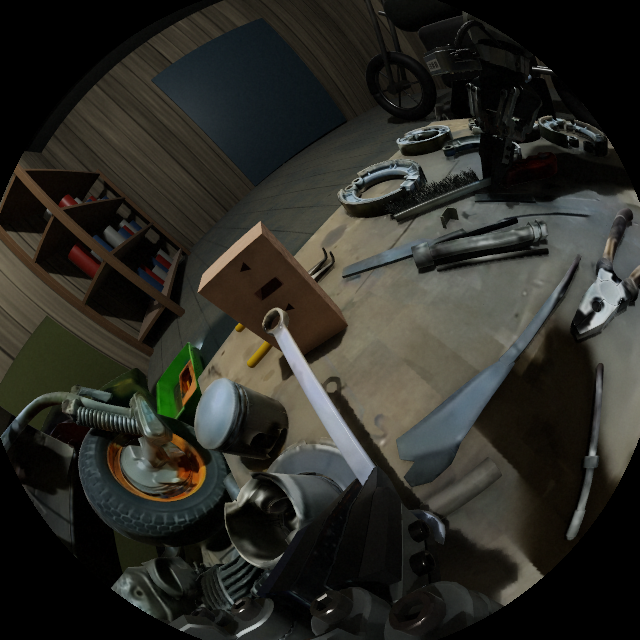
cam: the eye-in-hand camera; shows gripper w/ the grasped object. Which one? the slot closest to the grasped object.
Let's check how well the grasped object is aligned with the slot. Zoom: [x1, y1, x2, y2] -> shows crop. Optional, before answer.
[220, 250, 400, 430]
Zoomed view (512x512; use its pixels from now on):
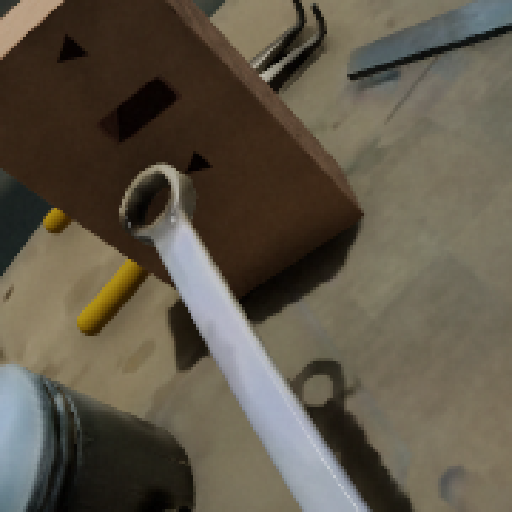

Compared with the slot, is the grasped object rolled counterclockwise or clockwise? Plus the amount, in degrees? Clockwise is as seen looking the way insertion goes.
2.7 deg counterclockwise

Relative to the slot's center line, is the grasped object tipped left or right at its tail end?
right
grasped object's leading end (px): x=145, y=181
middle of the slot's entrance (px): x=138, y=111
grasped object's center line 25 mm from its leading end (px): x=187, y=259
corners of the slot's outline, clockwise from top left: x=97, y=123, x=156, y=76, x=179, y=98, x=121, y=143
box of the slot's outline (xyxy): [97, 76, 179, 143]
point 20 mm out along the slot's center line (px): x=145, y=161
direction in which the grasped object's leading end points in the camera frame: [-0.46, -0.61, 0.64]
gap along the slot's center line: 0.0261 m
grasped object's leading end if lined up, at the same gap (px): x=148, y=178
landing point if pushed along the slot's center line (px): x=135, y=113
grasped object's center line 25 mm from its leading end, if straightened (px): x=158, y=266
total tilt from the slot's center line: 13.0 deg
